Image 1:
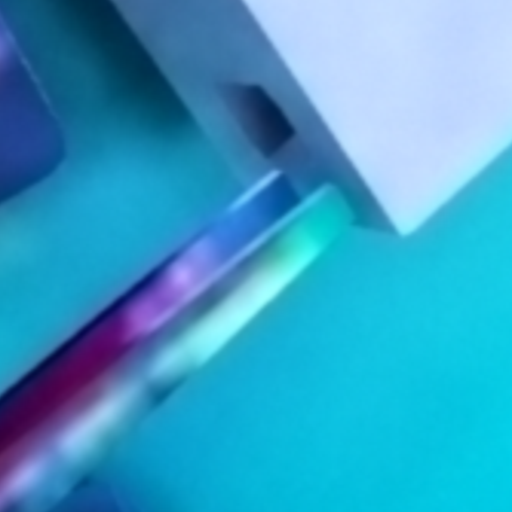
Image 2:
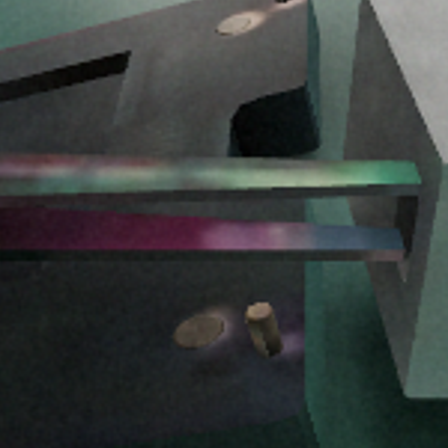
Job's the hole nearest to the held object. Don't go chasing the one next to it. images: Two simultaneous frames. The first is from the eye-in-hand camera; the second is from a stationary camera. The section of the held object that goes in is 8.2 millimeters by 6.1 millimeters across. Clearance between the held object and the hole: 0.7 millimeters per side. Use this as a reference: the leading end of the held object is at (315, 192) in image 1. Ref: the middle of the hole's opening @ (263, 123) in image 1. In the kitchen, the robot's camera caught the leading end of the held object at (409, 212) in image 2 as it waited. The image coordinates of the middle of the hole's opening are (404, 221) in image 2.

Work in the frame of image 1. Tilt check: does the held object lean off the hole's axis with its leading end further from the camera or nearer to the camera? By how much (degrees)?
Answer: further, 1 deg
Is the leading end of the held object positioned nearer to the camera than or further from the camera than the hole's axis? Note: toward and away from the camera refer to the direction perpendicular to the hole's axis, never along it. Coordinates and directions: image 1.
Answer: nearer
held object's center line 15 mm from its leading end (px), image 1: (165, 327)
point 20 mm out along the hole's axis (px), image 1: (63, 299)
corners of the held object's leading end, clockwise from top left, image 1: (275, 167), (335, 184), (356, 218), (296, 199)
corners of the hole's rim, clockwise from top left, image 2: (404, 155), (420, 194), (405, 287), (391, 245)
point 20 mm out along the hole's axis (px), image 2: (187, 222)
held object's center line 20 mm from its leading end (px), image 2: (177, 210)
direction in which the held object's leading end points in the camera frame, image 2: [1.00, 0.00, 0.03]
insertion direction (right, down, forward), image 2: [1.00, -0.01, 0.01]
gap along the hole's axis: 1 mm
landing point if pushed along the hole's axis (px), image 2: (421, 212)
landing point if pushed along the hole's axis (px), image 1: (325, 182)
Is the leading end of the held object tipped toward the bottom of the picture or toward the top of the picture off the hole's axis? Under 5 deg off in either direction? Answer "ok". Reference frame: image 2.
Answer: ok
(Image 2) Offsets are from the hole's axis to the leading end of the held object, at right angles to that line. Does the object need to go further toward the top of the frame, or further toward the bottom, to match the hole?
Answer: Further toward the bottom
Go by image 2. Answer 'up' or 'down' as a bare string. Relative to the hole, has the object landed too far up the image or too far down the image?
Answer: up
